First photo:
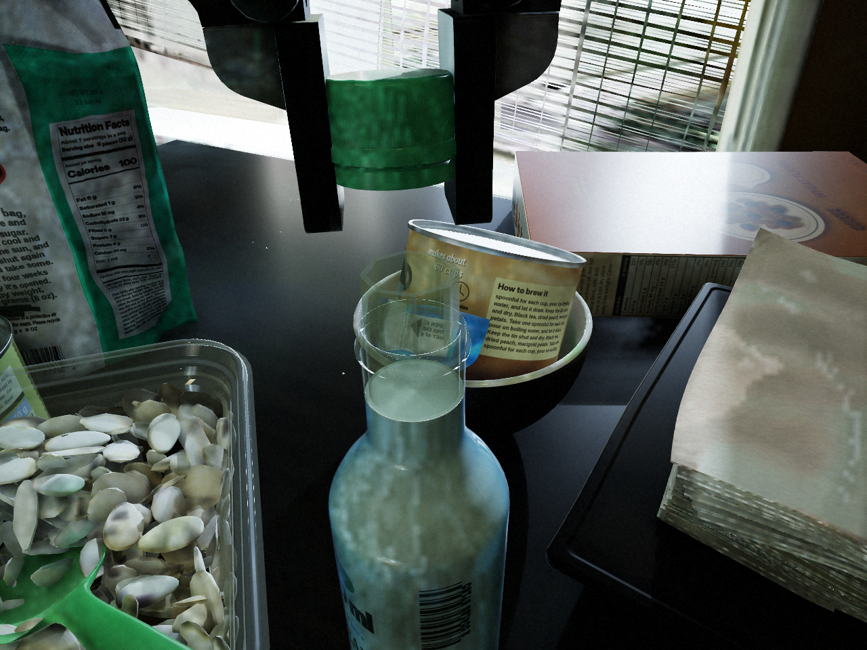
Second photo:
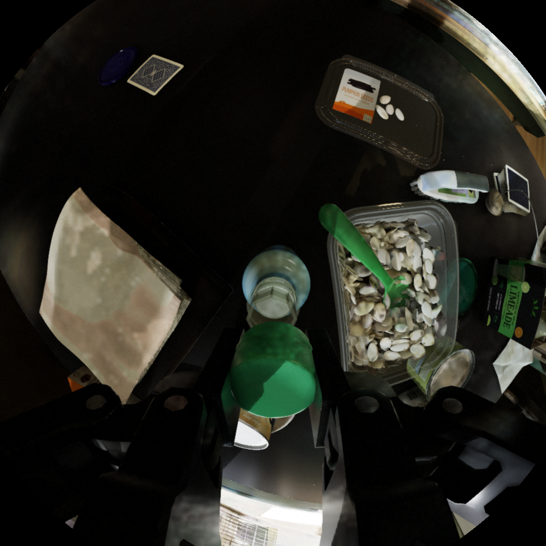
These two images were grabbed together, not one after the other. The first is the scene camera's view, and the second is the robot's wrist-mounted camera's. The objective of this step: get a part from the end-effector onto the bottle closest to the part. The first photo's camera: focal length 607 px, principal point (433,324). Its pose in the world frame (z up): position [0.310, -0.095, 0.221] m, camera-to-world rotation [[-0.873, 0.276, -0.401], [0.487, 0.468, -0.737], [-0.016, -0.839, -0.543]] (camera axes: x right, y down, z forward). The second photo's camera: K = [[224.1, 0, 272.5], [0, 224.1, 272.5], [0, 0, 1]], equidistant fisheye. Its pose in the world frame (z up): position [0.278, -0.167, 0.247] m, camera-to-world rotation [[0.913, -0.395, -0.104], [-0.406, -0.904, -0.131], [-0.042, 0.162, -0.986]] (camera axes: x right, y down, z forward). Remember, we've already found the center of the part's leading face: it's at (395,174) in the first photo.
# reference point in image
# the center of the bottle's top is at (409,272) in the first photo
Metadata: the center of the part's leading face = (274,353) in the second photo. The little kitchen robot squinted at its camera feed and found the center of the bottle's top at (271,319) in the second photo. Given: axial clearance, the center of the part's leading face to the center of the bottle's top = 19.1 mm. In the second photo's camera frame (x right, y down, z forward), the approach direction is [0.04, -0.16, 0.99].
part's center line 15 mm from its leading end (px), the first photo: (389,93)
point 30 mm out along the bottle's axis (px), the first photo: (403,124)
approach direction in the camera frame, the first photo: [0.02, 0.84, 0.54]
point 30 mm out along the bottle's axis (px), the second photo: (266,356)
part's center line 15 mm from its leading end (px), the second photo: (273,384)
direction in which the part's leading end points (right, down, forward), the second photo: [0.03, -0.26, 0.97]
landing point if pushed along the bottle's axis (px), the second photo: (276,330)
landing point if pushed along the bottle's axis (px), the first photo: (399,261)
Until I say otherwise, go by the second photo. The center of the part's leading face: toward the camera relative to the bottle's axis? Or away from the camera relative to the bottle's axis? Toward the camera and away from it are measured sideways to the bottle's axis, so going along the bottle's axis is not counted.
away
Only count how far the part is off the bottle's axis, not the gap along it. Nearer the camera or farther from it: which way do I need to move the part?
Nearer the camera.
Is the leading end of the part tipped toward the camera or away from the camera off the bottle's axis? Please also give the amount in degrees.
toward, 6 degrees
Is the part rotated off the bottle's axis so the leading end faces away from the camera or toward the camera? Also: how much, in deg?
toward, 6 degrees
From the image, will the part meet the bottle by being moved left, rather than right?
Yes
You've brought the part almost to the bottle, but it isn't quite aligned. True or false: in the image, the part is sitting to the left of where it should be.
False
